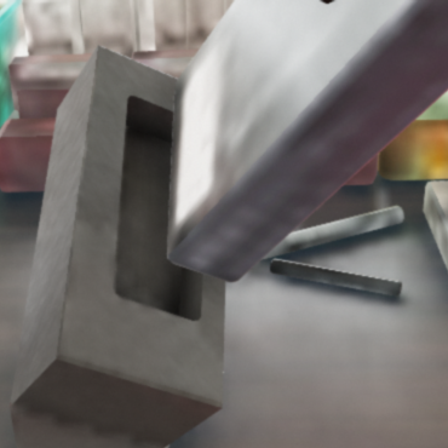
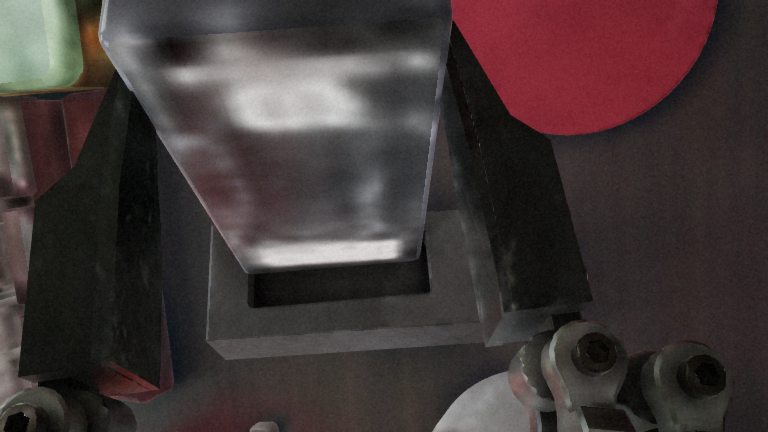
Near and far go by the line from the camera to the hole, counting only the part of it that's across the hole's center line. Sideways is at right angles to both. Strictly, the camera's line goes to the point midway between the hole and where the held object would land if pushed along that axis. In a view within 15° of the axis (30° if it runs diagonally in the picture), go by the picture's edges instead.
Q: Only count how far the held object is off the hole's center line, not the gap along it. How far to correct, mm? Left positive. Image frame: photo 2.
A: -1 mm
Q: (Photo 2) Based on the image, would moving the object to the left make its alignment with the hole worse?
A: Yes
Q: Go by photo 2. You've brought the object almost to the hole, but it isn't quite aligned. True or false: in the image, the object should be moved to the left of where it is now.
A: False
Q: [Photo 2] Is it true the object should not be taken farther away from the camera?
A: Yes
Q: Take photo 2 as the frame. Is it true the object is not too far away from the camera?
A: No
